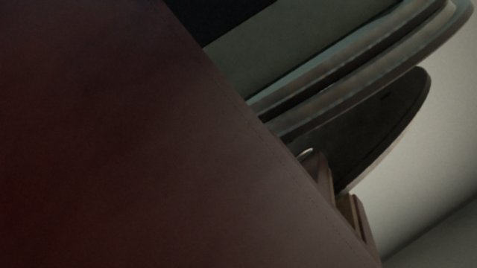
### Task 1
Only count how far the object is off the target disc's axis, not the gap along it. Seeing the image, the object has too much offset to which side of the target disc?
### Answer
The left
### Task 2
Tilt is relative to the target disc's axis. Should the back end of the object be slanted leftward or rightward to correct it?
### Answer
It should be slanted leftward.
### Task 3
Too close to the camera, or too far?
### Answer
Too far.
